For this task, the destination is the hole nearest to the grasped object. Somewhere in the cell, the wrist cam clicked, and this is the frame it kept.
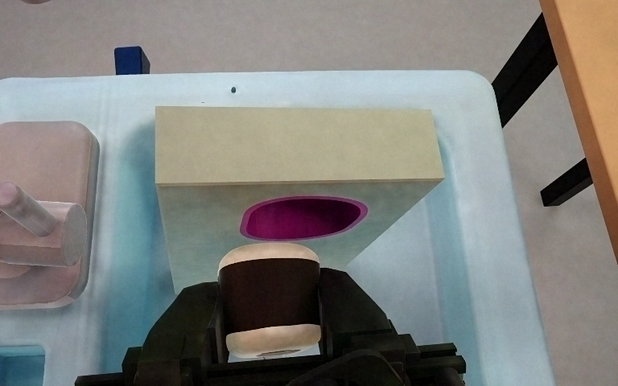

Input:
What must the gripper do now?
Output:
Shift the grasped object 13 mm to the right and 6 mm nearer to the camera. Then push it straight in.

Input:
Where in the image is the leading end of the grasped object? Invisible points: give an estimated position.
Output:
[264, 252]

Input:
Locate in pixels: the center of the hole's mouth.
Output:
[301, 220]

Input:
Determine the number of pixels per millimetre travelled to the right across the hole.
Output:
2.9

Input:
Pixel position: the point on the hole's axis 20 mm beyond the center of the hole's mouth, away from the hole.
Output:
[307, 278]

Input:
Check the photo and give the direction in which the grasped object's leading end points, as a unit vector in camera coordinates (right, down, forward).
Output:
[-0.11, -0.93, 0.34]

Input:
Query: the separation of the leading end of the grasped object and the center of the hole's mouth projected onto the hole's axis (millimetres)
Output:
8 mm

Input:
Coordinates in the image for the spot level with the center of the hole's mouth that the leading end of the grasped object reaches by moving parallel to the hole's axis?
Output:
[263, 229]
